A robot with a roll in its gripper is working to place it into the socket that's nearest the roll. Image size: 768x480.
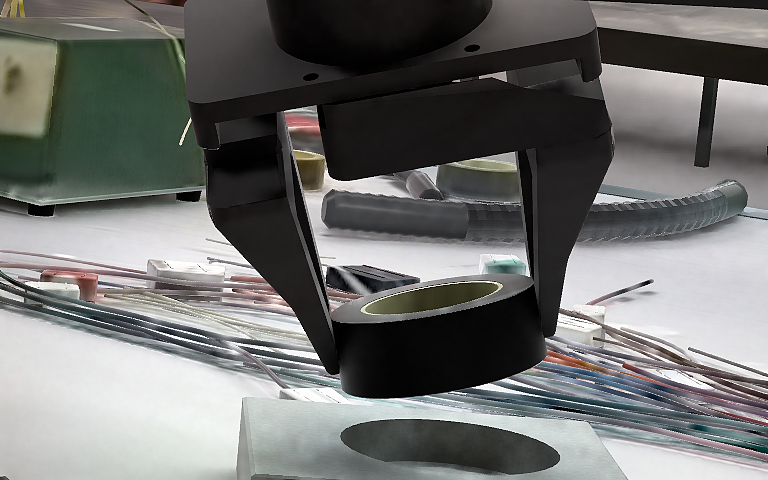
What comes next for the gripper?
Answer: Tilt the roll's back end 15.4° right, pivoting on its leading end. Move the roll 3.6 mm right. Then push it straight in.
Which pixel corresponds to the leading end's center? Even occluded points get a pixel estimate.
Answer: (444,371)
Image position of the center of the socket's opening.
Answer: (450,445)
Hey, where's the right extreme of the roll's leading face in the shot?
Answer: (547,354)
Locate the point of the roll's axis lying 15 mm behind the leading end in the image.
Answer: (435,318)
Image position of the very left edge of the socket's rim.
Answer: (340,434)
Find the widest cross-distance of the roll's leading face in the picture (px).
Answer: 208
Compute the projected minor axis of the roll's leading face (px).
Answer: 41
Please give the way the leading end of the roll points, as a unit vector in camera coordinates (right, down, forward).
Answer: [0.17, 0.97, 0.14]
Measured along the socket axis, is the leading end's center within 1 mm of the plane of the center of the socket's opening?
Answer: no
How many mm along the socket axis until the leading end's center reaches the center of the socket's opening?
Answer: 20.7 mm
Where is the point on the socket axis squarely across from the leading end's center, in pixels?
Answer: (457,372)
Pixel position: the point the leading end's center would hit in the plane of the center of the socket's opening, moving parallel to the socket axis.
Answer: (437,444)
